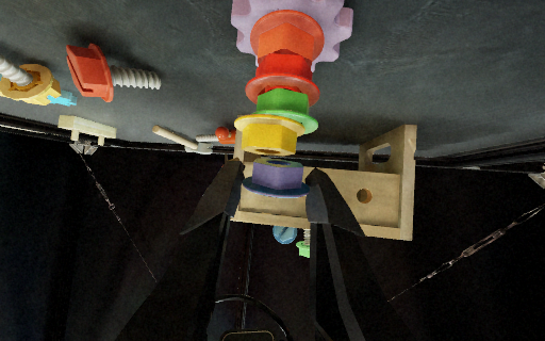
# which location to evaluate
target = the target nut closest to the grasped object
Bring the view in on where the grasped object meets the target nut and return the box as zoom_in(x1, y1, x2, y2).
zoom_in(180, 70, 330, 220)
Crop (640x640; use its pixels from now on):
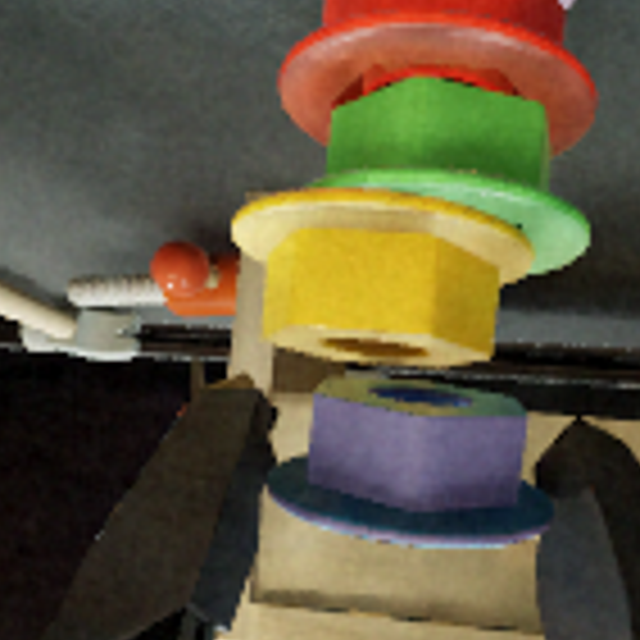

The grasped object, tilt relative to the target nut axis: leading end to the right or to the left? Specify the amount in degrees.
Right, 1°

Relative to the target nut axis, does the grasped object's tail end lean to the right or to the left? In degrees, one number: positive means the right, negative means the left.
-1

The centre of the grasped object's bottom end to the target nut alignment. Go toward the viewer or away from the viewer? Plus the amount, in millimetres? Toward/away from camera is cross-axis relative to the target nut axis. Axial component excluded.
Unclear from this view: somewhere between 14.0 mm toward and 0.0 mm. A closer look or another angle would help.

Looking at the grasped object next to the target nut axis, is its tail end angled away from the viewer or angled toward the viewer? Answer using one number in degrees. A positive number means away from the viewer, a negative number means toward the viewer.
14
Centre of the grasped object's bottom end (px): [421, 394]
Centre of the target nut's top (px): [374, 349]
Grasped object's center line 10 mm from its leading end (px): [411, 476]
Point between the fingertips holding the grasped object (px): [413, 381]
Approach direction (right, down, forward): [0.09, -0.99, 0.05]
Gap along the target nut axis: 4.4 mm
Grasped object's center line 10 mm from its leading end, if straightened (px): [413, 479]
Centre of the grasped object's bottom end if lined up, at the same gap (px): [371, 388]
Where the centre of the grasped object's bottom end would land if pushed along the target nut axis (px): [424, 357]
